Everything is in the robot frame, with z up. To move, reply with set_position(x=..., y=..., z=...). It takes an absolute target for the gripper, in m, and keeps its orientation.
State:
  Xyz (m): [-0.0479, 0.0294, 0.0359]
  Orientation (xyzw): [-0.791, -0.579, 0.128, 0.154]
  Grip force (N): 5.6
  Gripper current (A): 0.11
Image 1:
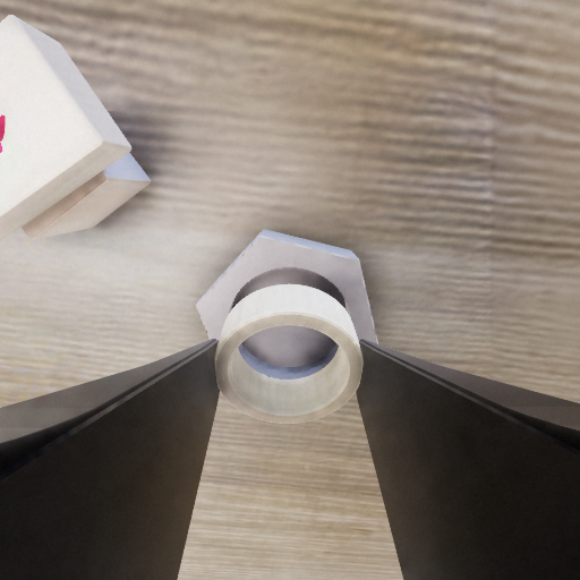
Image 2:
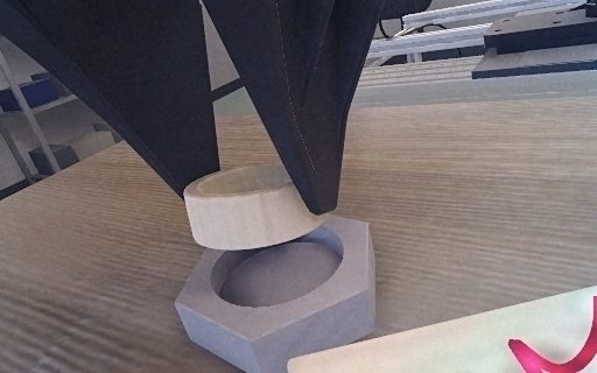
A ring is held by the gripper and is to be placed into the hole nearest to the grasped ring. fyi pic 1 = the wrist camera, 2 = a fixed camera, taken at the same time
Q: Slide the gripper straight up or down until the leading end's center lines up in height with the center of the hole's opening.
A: set_position(x=-0.0479, y=0.0294, z=0.0195)
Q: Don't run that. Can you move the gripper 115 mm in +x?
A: set_position(x=0.0671, y=0.0294, z=0.0359)
